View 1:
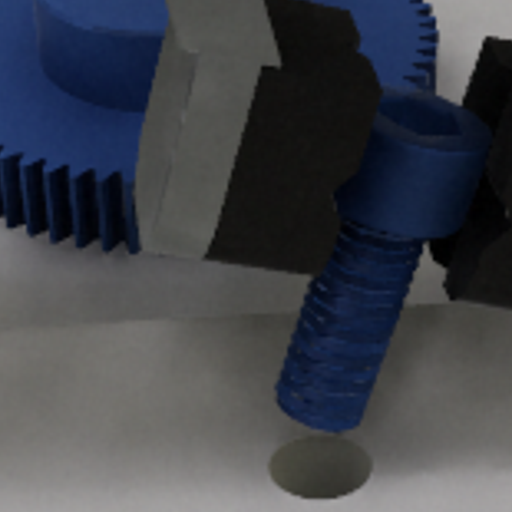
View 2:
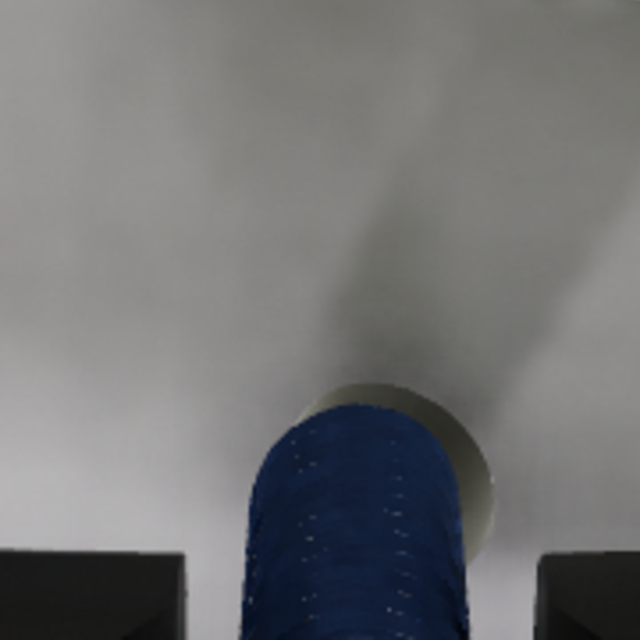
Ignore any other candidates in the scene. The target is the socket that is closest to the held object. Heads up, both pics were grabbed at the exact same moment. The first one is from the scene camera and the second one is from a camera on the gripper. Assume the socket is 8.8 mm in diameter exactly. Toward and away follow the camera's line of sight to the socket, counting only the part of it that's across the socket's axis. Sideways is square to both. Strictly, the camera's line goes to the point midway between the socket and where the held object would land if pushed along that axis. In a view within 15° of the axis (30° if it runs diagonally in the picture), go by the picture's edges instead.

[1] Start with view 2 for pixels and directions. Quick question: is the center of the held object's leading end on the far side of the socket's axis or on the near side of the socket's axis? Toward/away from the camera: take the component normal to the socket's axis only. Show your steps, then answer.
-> View 2: leading end at (354, 499), socket at (387, 487)
View 1: leading end at (317, 406), socket at (320, 464)
Let g be the gap along the axis, d the offset away from view 2's camera, and s the offset to the right in view 2
s ≈ -1.0 mm
In view 2 it looks 0.9 mm out along the axis: 0.62 g + 0.78 d + 0.01 s = 0.9
In view 1 it looks 5.2 mm out along the axis: 0.76 g - 0.62 d - 0.18 s = 5.2
Solving: g = 4.6 mm, d = -2.5 mm
Answer: Near side

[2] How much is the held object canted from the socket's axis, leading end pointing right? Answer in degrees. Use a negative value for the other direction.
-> -13

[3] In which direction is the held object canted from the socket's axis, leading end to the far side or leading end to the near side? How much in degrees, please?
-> 14° to the far side

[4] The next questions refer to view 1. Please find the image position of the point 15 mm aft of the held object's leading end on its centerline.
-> (369, 255)

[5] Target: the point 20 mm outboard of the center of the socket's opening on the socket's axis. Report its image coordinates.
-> (320, 279)

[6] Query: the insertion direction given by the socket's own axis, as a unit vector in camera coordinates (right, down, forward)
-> [0.11, 0.72, 0.68]

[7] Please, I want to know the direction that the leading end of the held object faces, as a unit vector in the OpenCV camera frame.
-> [-0.19, 0.79, 0.58]

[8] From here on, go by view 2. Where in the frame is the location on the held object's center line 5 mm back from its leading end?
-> (354, 569)

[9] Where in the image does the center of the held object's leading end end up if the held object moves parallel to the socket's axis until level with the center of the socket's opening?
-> (388, 429)

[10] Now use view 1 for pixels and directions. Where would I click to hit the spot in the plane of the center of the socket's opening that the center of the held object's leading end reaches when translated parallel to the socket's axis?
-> (317, 446)

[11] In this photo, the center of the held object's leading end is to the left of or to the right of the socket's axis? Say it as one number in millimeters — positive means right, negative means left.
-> -0.2

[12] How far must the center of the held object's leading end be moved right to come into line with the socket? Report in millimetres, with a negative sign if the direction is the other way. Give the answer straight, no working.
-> +0.2
